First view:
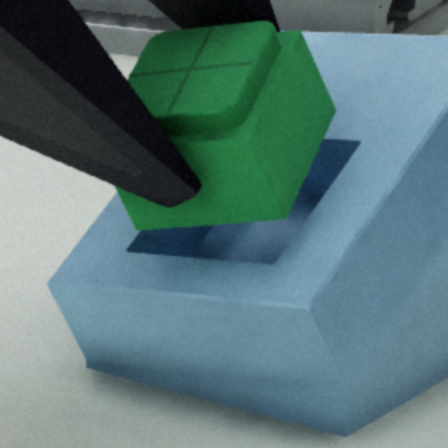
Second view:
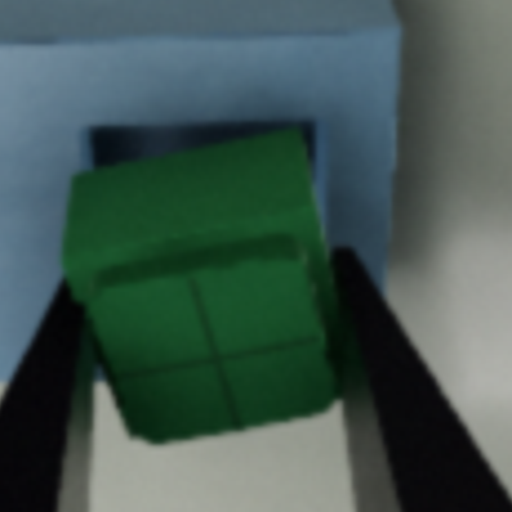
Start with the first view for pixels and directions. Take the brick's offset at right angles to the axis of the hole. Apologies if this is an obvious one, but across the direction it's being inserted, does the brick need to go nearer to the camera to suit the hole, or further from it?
further

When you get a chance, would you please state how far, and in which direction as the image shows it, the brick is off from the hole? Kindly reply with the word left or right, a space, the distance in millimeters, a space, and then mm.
right 1.0 mm

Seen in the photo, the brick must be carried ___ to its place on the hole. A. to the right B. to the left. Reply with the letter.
B

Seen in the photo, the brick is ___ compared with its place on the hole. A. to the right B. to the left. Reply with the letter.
A

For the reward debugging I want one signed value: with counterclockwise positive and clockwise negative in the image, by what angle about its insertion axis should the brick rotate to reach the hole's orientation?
-11°

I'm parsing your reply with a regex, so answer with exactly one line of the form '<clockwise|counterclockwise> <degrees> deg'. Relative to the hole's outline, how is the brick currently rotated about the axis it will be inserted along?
counterclockwise 11 deg

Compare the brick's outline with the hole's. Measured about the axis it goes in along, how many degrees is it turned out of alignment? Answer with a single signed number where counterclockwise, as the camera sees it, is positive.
+11 degrees

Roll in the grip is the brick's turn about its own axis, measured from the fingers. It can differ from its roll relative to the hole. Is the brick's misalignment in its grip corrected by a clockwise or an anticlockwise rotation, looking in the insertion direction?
Clockwise

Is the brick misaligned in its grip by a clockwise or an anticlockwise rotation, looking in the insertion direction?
Anticlockwise
